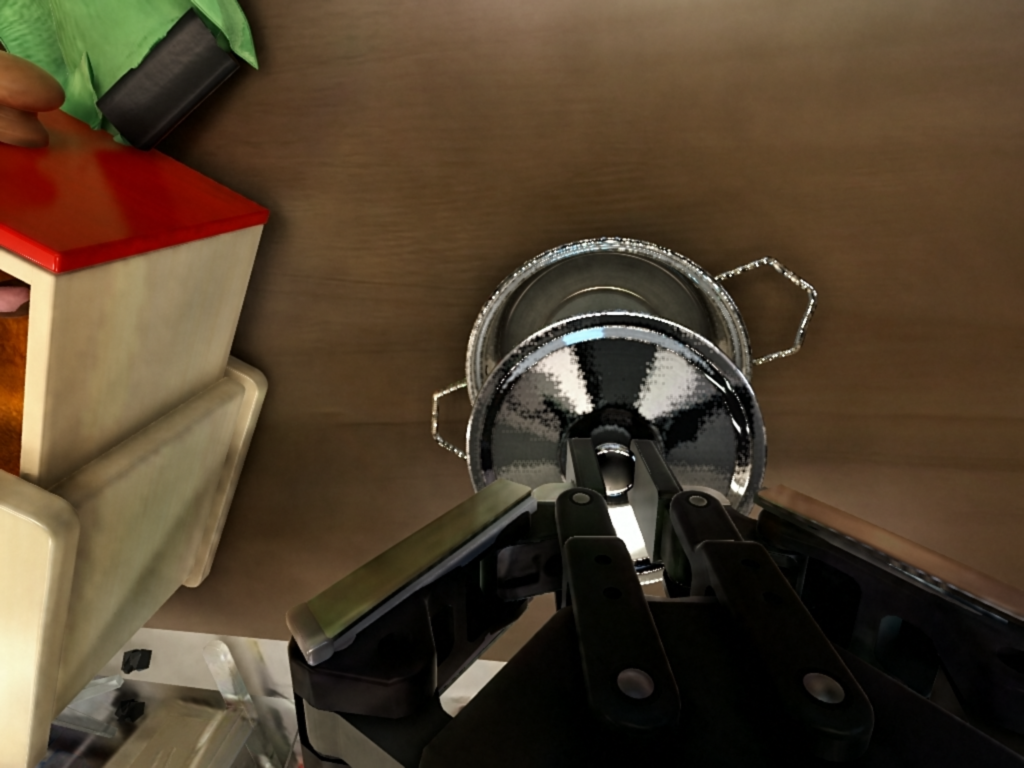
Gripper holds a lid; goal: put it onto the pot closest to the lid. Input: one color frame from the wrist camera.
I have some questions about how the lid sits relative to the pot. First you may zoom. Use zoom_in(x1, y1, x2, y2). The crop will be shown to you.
zoom_in(420, 170, 940, 690)
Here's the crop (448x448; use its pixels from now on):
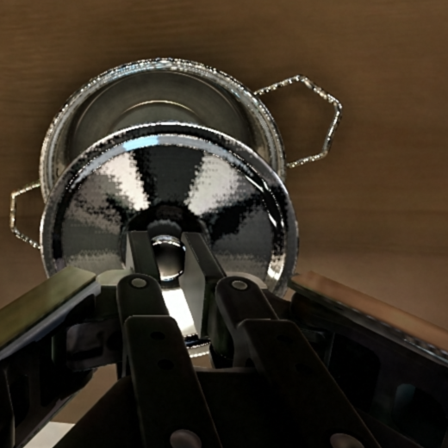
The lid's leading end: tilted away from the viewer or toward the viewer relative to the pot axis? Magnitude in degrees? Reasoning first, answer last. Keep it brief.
If it were straight, the lid would be seen about 32° from end-on
It's seen about 23° from end-on
Its rear end leans 32 - 23 = 9° toward the viewer, so its leading end points away from the viewer
So: Away, 9°
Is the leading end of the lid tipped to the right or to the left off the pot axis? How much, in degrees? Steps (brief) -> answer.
Leading end at [163, 246]
10 mm back along its center line: [164, 256]
If it were straight, that would be at [164, 260]
The difference has a component of 0.5 px to the right
At about 2.75 px/mm, that's 0.5 / 2.75 = 0.2 mm
Its rear end leans asin(0.2 / 10) = 1° that way, so its leading end points to the left
So: Left, 1°
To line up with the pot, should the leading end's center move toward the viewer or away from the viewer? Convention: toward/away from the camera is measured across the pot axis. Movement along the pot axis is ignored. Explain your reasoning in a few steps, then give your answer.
Leading end at [163, 246], pot at [157, 182]
Gap along the axis ≈ 19.1 mm
Pushed straight on, it lands at [162, 222]
Its miss has a component of 40.0 px away from the viewer
Scale that way ≈ 2.13 px/mm
Offset = 40.0 / 2.13 = 18.8 mm
So: Toward
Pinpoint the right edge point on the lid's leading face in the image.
[297, 244]
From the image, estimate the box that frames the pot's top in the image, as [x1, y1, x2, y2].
[39, 58, 286, 282]
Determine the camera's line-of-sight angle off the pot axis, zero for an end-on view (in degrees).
24°
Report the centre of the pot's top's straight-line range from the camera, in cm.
19.0 cm
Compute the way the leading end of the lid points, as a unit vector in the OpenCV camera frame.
[0.14, -0.26, 0.95]
